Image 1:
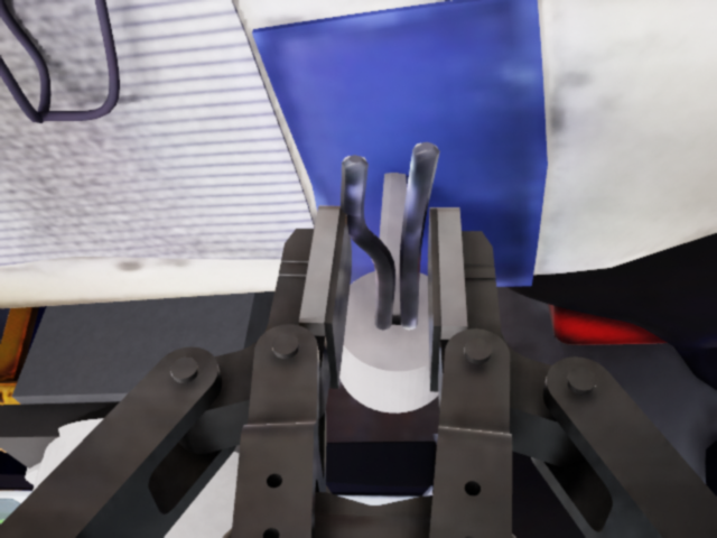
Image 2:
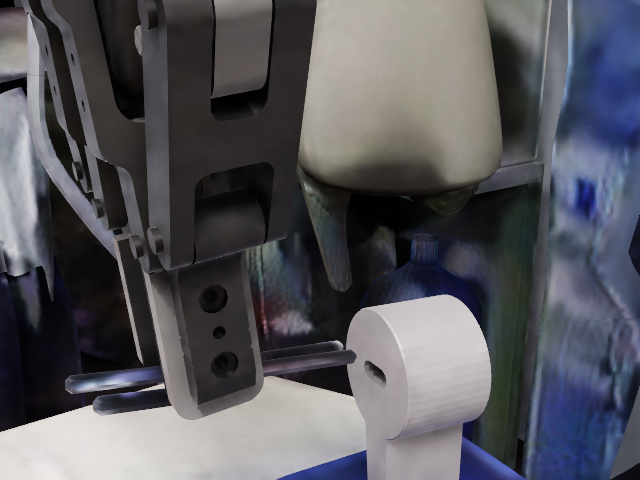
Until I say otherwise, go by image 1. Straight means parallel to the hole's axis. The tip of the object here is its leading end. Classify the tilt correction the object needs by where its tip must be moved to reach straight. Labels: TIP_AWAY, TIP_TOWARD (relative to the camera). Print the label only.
TIP_TOWARD
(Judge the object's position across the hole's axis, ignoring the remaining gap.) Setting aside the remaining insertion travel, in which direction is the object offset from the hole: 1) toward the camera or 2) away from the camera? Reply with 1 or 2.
1
